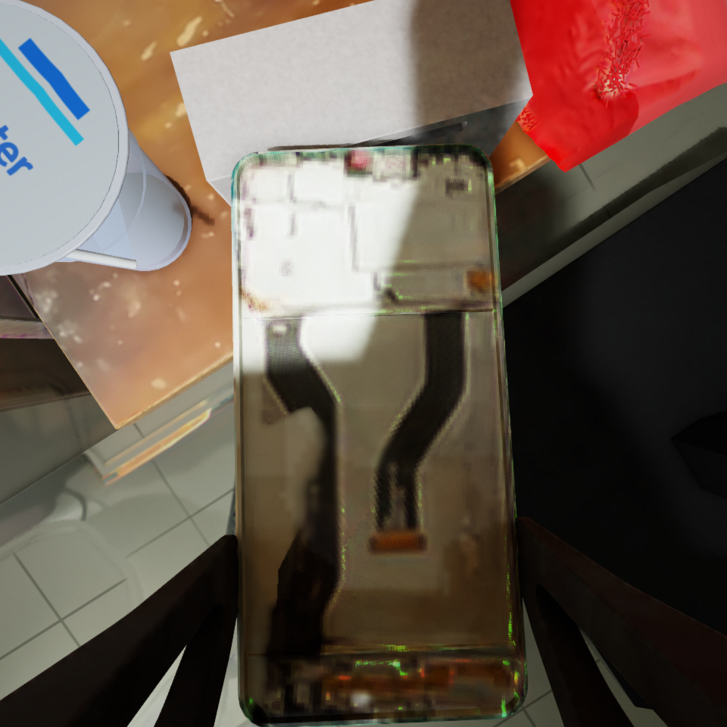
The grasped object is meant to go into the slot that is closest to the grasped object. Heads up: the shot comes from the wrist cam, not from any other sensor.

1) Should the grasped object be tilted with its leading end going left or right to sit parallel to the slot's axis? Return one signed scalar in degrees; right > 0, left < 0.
-12
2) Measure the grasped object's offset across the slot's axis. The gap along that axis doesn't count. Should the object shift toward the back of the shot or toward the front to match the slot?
Toward the back
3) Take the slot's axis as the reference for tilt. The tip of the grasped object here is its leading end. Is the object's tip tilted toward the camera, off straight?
No.
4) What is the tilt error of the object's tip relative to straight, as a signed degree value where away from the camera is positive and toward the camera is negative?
+9°
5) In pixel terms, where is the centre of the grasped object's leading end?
(361, 151)
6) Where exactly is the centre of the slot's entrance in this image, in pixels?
(360, 153)
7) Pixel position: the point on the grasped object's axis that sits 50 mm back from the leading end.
(368, 329)
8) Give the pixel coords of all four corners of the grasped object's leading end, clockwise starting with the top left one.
(242, 149), (478, 140), (473, 152), (248, 161)
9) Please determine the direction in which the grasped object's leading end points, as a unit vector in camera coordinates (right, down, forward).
[-0.04, -1.00, 0.08]
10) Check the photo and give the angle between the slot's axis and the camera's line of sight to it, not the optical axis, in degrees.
67°
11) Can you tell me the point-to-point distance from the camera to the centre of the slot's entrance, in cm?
15.1 cm
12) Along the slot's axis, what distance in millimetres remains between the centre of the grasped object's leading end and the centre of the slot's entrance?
9.0 mm
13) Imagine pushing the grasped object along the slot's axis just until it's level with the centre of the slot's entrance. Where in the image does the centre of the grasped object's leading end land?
(352, 118)
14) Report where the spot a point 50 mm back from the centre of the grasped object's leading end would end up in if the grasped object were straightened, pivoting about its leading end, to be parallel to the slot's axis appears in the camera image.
(407, 326)
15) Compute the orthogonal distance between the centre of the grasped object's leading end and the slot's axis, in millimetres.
22.1 mm
